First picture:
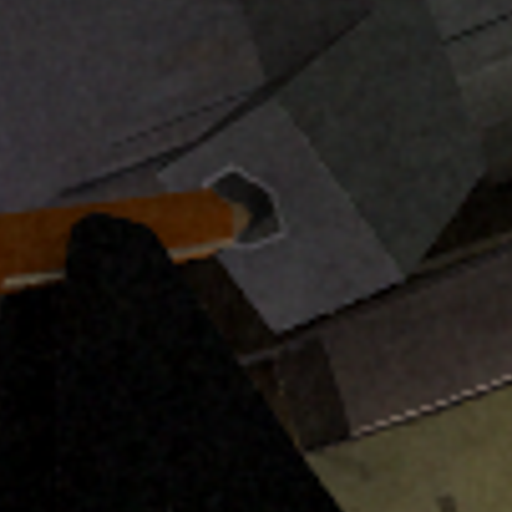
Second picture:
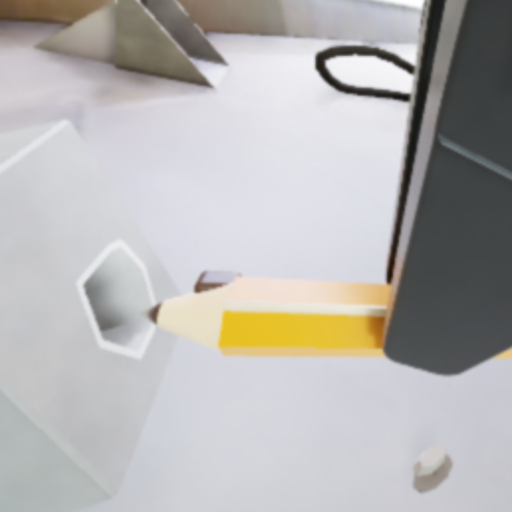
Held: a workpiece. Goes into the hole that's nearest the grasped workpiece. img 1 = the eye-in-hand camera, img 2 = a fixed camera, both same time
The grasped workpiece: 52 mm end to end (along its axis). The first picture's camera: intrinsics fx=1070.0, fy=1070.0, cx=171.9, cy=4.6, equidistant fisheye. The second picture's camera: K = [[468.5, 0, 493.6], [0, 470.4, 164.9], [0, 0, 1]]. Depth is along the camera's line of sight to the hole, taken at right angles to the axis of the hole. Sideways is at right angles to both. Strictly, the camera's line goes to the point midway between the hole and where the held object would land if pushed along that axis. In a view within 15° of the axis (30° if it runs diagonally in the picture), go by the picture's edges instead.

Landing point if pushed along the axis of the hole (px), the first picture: (266, 201)
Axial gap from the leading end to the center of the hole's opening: 3.9 mm
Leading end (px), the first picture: (253, 214)
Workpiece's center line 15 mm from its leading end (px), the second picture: (272, 317)
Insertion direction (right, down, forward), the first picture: [0.56, -0.35, 0.75]
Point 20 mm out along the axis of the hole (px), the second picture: (280, 252)
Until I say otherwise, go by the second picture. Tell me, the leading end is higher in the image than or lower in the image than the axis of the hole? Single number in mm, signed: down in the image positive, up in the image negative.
2.3
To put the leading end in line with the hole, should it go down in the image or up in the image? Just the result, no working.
Up
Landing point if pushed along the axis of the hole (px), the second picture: (104, 323)
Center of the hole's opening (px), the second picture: (123, 298)
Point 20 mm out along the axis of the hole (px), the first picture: (171, 277)
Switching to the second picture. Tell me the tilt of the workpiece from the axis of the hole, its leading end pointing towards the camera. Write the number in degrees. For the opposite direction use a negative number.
9.1
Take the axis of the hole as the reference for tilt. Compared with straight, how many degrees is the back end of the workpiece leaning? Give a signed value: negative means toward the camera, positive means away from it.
+9.1°
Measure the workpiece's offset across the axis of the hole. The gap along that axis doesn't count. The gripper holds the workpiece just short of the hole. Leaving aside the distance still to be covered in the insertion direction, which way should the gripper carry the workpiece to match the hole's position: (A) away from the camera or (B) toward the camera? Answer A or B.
A
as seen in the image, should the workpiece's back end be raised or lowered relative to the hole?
it should be raised.
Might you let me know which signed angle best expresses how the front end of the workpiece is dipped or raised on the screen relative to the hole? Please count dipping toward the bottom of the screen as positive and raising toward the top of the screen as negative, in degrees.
-21.7°
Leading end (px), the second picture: (139, 313)
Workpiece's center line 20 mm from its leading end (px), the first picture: (160, 230)
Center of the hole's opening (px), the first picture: (243, 210)
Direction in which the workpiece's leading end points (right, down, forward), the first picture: [0.70, 0.03, 0.72]
